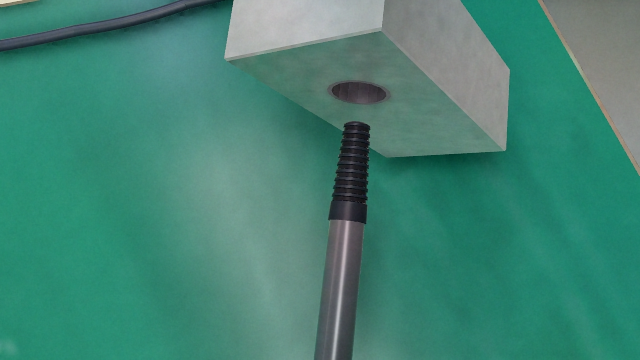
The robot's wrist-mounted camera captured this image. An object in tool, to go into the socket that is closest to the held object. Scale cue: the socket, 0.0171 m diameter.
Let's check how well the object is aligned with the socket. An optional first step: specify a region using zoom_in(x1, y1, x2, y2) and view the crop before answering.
zoom_in(270, 50, 440, 220)
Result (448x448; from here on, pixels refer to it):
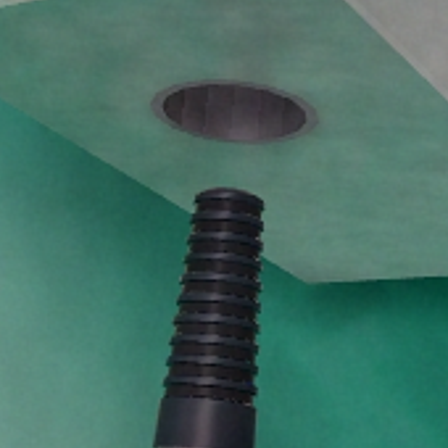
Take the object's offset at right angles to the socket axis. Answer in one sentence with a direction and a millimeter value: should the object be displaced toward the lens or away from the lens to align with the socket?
It should be displaced 2 mm toward the lens.
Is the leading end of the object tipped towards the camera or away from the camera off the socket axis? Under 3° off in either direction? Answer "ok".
Towards
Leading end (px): (230, 193)
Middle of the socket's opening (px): (234, 113)
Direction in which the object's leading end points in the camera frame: [0.11, -0.98, 0.14]
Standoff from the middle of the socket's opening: 9 mm
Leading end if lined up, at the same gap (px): (226, 187)
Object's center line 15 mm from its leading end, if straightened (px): (217, 315)
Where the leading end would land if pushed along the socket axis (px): (238, 120)
